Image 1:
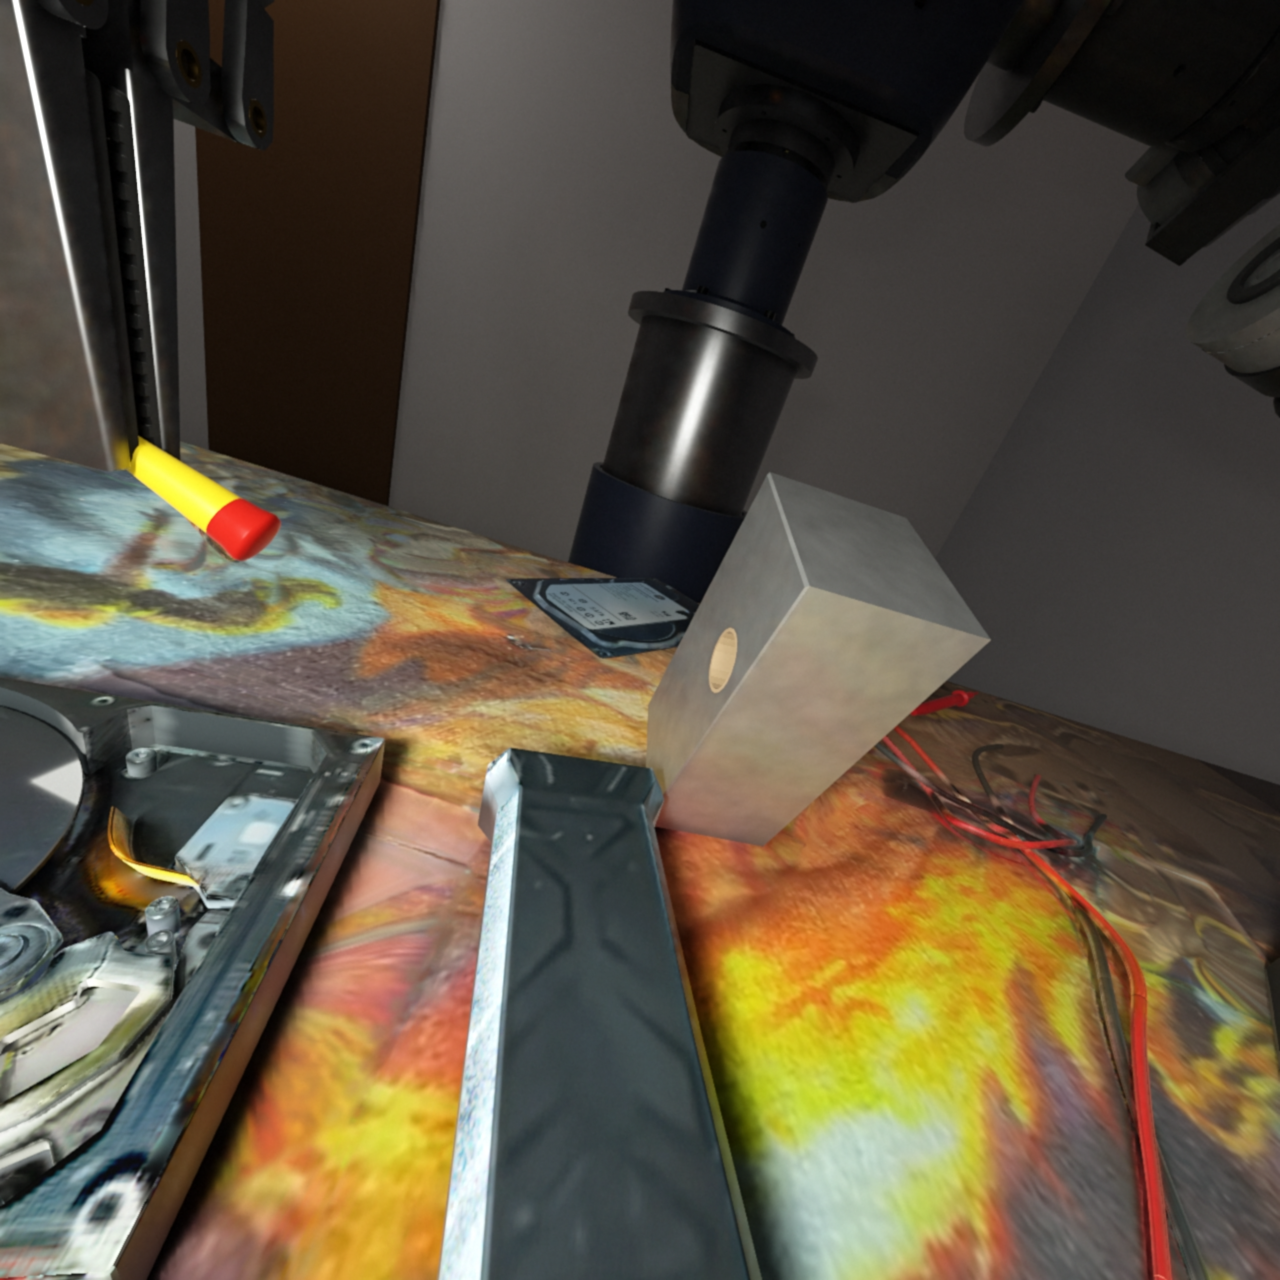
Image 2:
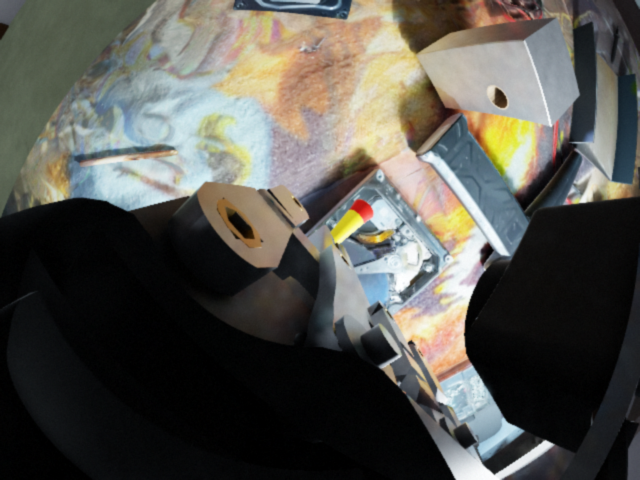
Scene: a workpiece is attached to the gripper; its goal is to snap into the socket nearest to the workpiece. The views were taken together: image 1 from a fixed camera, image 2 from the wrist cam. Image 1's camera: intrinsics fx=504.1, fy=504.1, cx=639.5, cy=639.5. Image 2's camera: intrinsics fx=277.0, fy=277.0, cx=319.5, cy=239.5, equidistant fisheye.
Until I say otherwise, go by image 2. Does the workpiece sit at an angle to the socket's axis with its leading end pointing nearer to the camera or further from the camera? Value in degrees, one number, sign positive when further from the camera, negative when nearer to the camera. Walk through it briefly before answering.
If it were straight, the workpiece would be seen about 86° from end-on
It's seen about 60° from end-on
Its back end leans 86 - 60 = 26° nearer to the camera, so its leading end points further from the camera
=> +26

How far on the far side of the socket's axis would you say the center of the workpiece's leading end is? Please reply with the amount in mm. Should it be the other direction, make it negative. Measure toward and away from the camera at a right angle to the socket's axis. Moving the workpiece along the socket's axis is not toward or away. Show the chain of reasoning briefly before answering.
Image 2: leading end at x=365, y=207, socket at x=497, y=97
Image 1: leading end at x=263, y=542, socket at x=722, y=660
Let g be the gap along the axis, d the offset away from image 2's camera, and s the offset downward in image 2
s ≈ 0.4 mm
In image 2 it looks 89.8 mm out along the axis: 0.77 g + 0.64 d = 89.8
In image 1 it looks 0.2 mm across the axis (down is positive): 0.98 d + 0.2 s = 0.2
Solving: g = 116.5 mm, d = 0.1 mm
=> +0.1

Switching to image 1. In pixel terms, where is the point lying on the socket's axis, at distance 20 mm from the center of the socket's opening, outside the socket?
x=653, y=642

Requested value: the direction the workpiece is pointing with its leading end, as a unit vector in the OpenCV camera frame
[0.72, 0.61, 0.33]

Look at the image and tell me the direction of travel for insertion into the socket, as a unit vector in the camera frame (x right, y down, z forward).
[0.95, 0.25, 0.18]

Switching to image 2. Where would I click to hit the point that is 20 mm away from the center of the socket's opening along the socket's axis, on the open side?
x=480, y=112

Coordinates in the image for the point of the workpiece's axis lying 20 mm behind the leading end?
x=342, y=230

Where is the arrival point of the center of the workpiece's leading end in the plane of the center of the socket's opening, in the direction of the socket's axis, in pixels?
x=498, y=98

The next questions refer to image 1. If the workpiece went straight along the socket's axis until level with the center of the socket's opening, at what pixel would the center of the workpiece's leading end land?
x=722, y=660

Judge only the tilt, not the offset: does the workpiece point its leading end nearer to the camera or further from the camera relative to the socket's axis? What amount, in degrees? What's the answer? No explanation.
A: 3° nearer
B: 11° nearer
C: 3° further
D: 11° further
D

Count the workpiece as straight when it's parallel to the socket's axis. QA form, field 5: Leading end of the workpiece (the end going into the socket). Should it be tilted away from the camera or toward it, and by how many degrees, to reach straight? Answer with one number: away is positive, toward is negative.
-11°
